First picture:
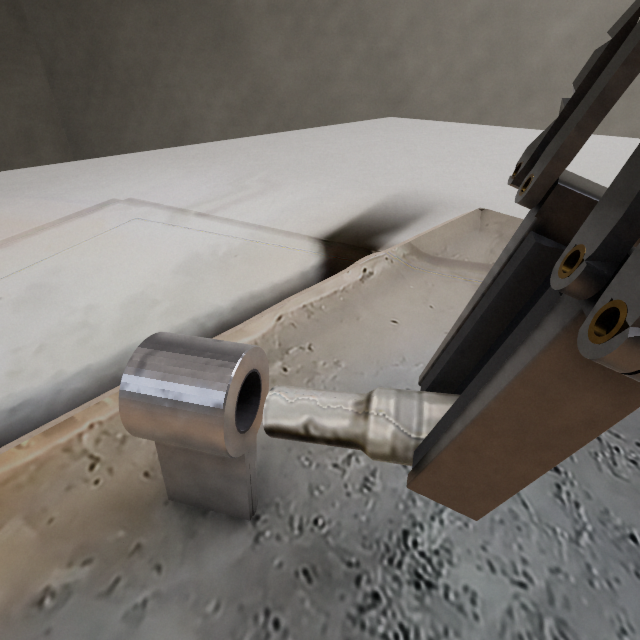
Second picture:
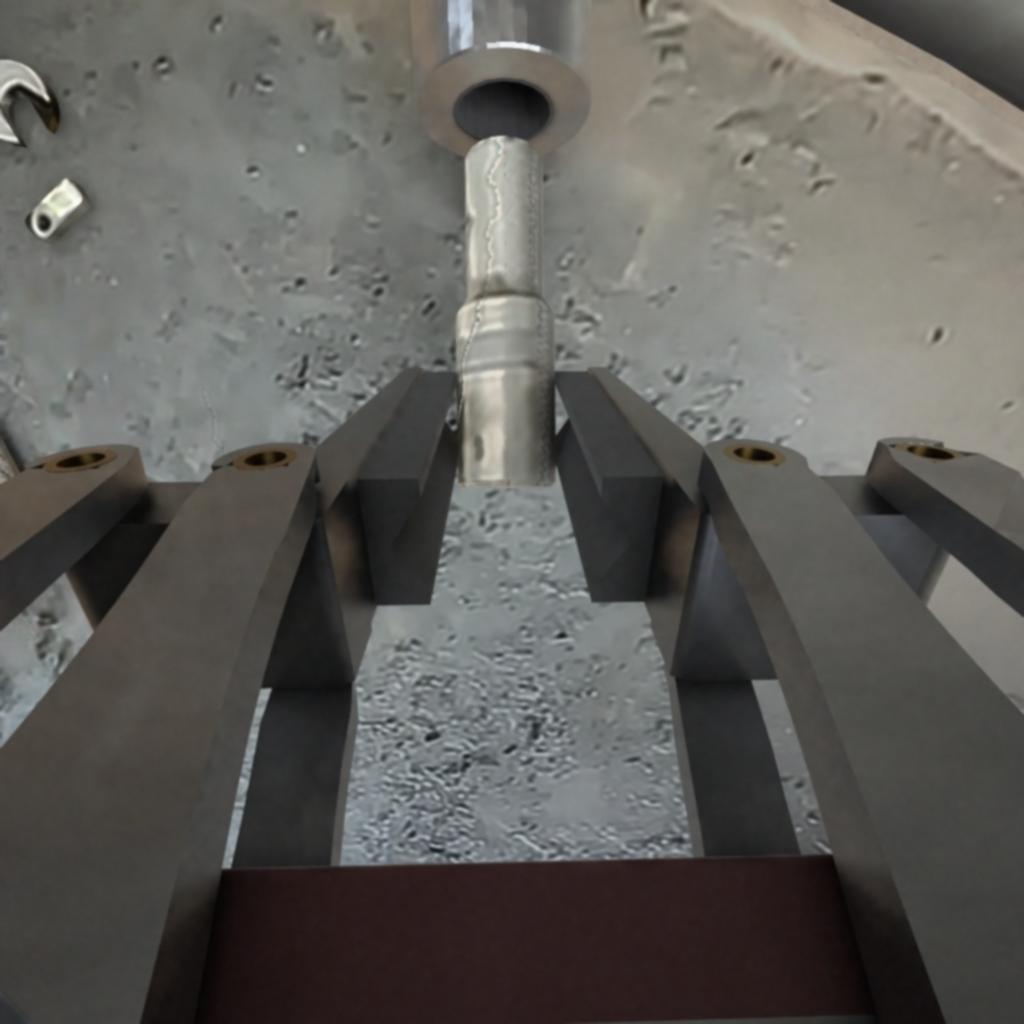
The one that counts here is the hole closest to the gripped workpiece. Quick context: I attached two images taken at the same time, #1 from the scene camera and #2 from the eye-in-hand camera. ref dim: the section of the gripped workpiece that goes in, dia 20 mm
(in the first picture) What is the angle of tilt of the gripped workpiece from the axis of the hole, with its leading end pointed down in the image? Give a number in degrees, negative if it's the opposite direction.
3.3
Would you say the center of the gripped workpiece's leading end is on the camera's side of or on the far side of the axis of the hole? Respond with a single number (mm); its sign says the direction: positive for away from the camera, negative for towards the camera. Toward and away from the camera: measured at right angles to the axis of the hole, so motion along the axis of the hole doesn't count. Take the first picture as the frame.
1.5
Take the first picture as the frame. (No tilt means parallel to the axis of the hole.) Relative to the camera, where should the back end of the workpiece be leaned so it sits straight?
Away from the camera
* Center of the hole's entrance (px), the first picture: (249, 400)
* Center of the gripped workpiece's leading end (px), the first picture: (273, 410)
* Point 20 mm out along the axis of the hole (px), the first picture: (304, 410)
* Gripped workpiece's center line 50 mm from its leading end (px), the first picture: (421, 428)
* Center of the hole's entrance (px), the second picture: (503, 114)
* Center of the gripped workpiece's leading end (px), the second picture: (503, 162)
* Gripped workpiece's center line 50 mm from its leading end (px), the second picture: (506, 379)
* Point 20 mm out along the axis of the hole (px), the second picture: (506, 209)
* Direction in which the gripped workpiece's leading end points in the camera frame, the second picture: [-0.01, -1.00, -0.02]
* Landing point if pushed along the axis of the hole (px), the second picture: (502, 121)
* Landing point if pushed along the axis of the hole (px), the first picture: (249, 406)
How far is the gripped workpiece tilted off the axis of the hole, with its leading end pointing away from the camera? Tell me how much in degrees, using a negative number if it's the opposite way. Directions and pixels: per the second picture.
5.8
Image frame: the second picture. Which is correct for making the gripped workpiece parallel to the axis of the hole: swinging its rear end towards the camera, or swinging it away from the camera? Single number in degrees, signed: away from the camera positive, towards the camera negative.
5.8
